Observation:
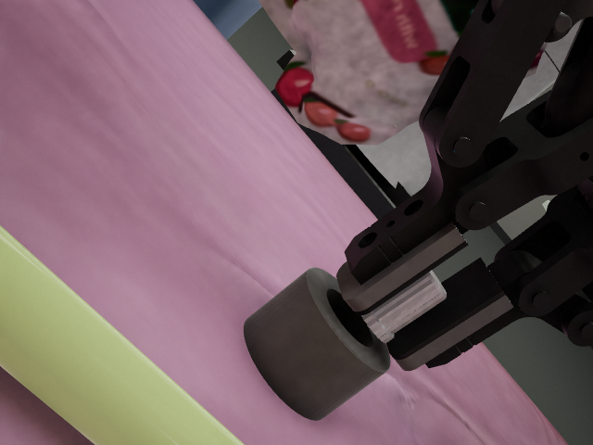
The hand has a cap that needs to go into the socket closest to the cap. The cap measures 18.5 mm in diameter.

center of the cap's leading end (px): x=368, y=317
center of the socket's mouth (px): x=350, y=317
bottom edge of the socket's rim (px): x=372, y=346
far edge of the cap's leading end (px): x=371, y=314
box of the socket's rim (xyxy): [326, 288, 373, 347]
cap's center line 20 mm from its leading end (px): x=423, y=279
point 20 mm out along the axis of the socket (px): x=401, y=278
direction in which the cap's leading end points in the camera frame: [-0.80, 0.57, 0.16]
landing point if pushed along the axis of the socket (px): x=356, y=326
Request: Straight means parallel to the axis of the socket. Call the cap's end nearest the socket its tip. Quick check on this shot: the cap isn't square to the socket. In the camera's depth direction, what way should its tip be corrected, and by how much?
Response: Away from the camera, 6°
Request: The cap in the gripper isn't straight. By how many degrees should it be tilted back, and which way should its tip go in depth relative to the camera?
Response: 6°, tip away from the camera
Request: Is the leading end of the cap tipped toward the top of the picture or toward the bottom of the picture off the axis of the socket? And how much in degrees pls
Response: up, 3°
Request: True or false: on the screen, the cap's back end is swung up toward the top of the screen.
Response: False
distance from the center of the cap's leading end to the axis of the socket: 3 mm
